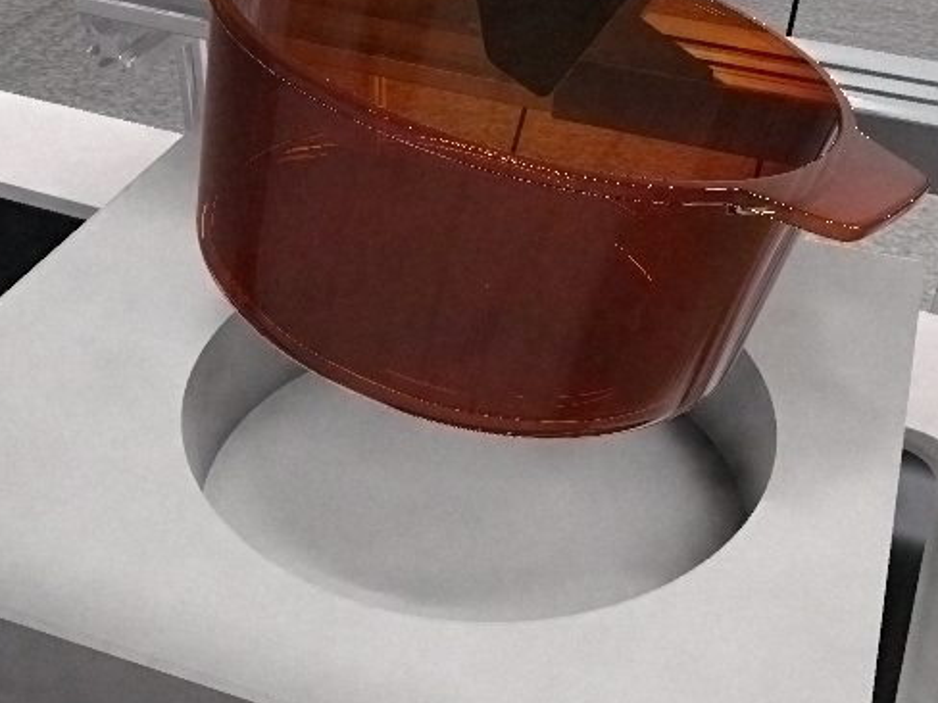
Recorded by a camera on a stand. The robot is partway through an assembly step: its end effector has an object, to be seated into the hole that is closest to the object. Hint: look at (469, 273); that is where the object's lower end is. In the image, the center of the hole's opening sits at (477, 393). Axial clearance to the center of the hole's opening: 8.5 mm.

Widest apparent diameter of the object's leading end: 540 px
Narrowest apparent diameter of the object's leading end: 272 px
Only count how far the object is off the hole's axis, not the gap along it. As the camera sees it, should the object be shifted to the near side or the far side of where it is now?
the near side
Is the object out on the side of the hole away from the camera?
Yes
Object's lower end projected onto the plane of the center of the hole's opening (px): (467, 320)
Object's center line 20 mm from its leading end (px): (502, 152)
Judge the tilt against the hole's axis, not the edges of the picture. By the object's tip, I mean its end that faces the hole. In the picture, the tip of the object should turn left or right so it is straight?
right
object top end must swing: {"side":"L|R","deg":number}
{"side":"L","deg":12}
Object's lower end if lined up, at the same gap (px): (480, 345)
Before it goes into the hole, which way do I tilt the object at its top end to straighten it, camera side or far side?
Camera side
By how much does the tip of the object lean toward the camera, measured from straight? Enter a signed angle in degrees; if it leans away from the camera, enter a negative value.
4°
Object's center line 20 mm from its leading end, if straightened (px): (473, 153)
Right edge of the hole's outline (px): (773, 405)
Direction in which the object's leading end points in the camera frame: [-0.22, 0.79, 0.58]
